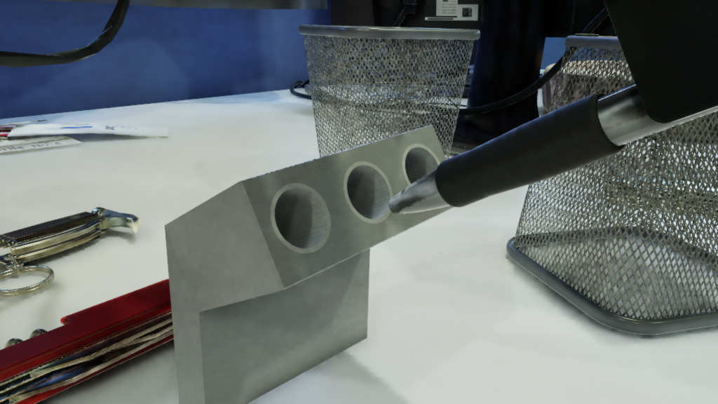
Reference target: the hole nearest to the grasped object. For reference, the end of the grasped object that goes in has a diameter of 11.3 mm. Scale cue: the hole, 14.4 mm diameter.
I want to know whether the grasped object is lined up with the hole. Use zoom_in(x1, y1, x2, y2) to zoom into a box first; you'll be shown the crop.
zoom_in(290, 110, 510, 330)
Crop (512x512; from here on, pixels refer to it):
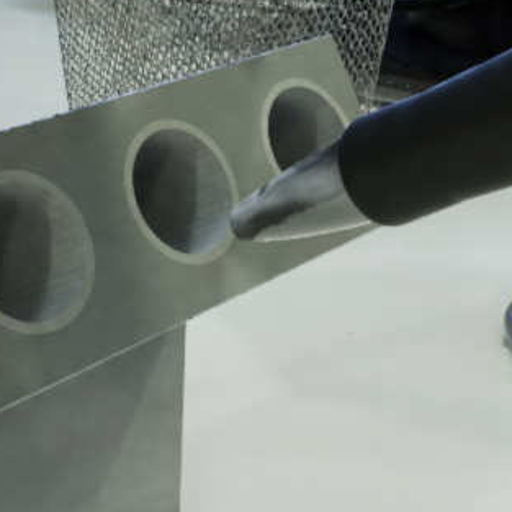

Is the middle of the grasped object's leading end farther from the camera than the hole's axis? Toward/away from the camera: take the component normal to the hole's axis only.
Yes

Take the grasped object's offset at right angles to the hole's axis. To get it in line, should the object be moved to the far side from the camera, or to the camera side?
To the camera side, 1.5 mm.

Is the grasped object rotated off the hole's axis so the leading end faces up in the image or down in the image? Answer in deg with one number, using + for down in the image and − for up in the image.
1
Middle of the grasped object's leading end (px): [243, 223]
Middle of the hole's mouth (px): [183, 190]
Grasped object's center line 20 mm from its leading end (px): [382, 170]
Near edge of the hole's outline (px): [138, 207]
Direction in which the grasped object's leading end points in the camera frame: [-0.63, 0.26, 0.73]
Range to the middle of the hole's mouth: 14.7 cm
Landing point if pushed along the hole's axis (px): [211, 235]
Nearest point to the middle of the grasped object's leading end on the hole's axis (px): [215, 177]
